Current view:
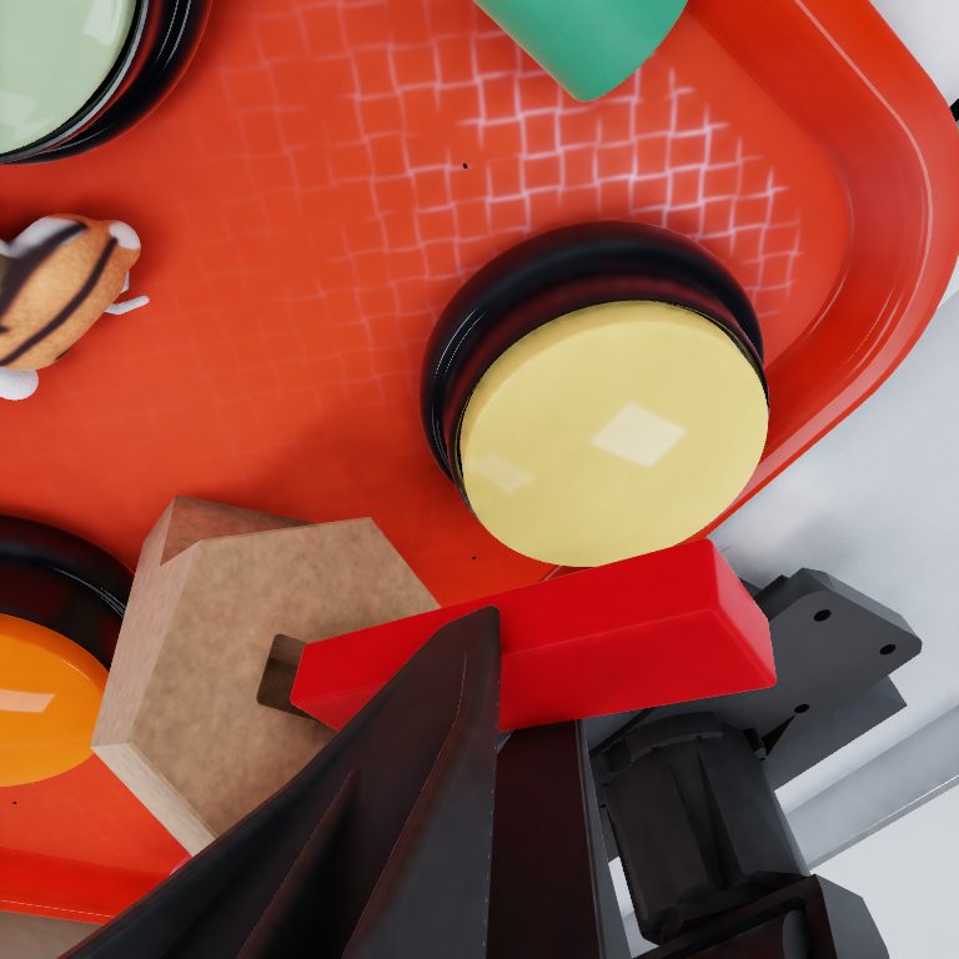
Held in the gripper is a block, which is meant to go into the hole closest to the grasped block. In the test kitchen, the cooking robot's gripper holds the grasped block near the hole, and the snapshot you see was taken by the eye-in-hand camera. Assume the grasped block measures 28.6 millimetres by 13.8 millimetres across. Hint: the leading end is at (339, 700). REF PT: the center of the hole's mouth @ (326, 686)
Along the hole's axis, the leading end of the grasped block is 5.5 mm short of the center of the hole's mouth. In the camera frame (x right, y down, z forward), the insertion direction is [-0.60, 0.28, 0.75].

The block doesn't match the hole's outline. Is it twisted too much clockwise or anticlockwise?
clockwise
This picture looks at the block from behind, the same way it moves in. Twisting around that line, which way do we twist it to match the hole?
Counterclockwise.
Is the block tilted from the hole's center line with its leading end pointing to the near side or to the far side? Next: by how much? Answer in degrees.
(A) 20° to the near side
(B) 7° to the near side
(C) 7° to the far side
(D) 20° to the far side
A
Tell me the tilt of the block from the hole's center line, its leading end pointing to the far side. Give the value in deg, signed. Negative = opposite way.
-20
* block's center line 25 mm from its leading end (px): (430, 680)
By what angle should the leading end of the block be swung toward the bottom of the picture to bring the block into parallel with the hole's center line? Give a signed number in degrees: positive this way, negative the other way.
-2
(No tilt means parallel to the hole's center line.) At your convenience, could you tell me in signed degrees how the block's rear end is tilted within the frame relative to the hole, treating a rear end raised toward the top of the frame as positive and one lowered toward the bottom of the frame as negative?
+2°
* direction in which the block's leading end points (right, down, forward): [-0.83, 0.29, 0.48]
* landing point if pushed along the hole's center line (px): (327, 701)
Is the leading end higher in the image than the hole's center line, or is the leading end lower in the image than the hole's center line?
lower
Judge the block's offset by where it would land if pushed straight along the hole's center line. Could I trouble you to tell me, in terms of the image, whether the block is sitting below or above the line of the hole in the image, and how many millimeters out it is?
Below, 3.4 mm
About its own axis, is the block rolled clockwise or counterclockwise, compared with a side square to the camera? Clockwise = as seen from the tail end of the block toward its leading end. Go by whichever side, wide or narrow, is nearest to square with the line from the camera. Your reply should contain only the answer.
clockwise
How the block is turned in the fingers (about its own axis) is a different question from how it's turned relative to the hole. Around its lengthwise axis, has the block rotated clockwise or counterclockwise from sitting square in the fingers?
counterclockwise
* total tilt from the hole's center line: 20°
